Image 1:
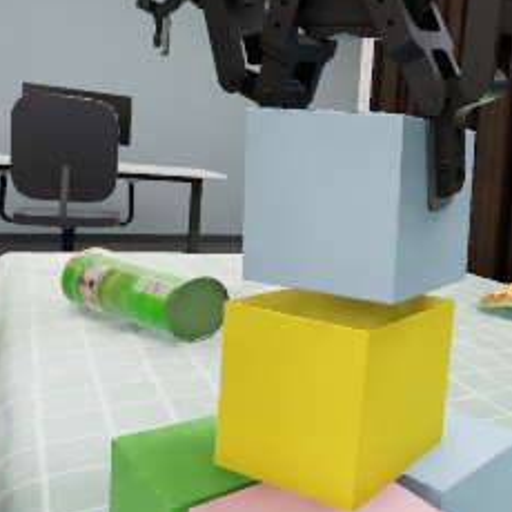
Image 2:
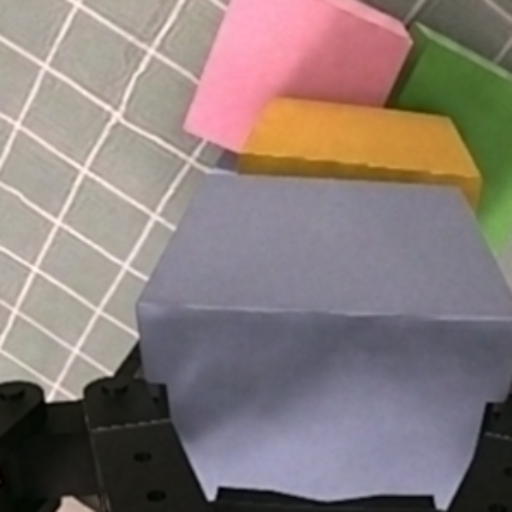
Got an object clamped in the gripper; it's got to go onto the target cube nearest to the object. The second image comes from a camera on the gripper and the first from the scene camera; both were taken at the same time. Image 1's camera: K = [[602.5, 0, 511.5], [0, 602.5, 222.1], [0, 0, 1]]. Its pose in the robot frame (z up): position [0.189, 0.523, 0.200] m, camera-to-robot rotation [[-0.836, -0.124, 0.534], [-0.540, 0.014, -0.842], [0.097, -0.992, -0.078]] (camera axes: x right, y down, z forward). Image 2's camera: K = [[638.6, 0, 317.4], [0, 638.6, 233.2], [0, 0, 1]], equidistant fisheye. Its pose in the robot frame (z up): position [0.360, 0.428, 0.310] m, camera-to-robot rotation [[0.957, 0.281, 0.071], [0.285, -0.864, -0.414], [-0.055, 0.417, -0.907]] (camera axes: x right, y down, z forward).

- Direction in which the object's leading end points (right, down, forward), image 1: [-0.07, 0.99, 0.08]
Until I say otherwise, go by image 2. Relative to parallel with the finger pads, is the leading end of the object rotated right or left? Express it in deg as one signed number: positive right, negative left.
0
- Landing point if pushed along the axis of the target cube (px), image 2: (329, 275)
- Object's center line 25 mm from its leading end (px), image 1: (365, 224)
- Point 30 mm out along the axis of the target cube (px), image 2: (346, 328)
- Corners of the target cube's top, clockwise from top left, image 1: (223, 298), (334, 277), (457, 299), (370, 330)
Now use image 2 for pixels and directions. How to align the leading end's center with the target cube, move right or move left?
Right
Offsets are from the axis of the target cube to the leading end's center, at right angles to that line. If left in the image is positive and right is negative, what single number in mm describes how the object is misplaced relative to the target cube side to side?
+5 mm
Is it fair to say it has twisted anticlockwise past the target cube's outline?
Yes
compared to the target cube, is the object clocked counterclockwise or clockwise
counterclockwise
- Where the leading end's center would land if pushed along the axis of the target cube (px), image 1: (361, 301)
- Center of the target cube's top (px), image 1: (349, 299)
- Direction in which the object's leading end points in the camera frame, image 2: [0.03, -0.41, 0.91]
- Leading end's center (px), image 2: (328, 290)
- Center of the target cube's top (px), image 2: (347, 274)
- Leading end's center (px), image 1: (362, 280)
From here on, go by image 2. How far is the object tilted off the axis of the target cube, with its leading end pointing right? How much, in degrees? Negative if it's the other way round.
-1
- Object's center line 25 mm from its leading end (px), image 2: (327, 338)
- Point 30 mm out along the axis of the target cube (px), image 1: (354, 231)
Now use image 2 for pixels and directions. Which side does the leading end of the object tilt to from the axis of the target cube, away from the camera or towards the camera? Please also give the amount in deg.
0°
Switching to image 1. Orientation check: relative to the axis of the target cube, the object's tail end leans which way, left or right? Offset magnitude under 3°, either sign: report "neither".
neither
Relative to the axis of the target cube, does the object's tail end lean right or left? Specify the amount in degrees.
1° left
